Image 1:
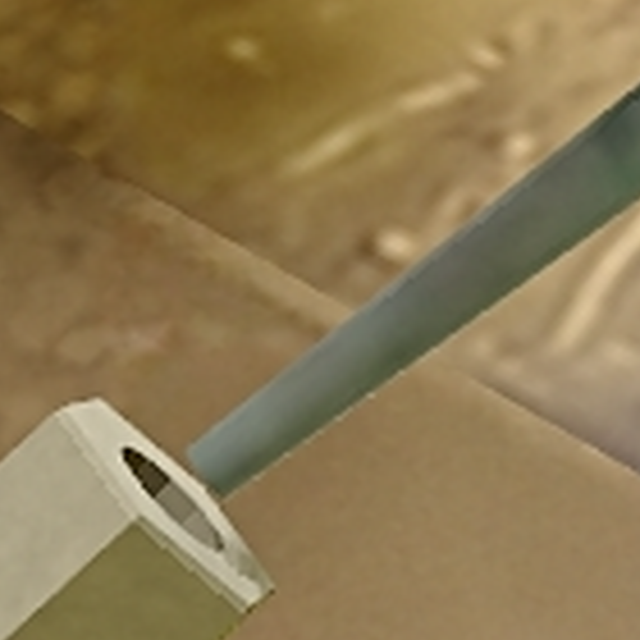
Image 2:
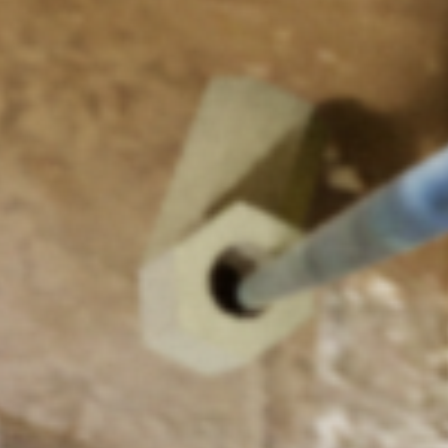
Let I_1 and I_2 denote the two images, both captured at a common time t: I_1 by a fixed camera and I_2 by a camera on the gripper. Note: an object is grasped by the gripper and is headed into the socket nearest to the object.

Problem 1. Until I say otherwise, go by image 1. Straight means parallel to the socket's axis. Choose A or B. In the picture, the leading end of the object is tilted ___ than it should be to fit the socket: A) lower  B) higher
B
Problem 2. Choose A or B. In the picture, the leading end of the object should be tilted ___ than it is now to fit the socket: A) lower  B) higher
A
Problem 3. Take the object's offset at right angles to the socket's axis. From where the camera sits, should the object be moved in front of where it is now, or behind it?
behind
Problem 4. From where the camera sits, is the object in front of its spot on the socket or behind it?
in front
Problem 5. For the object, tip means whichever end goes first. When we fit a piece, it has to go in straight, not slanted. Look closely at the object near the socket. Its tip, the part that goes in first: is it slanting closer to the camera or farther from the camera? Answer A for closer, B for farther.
A
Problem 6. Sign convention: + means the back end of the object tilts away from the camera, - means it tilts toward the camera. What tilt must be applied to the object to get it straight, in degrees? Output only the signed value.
-1.8
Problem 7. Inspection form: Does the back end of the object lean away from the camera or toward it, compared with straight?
The back end leans 1.8° away from the camera.
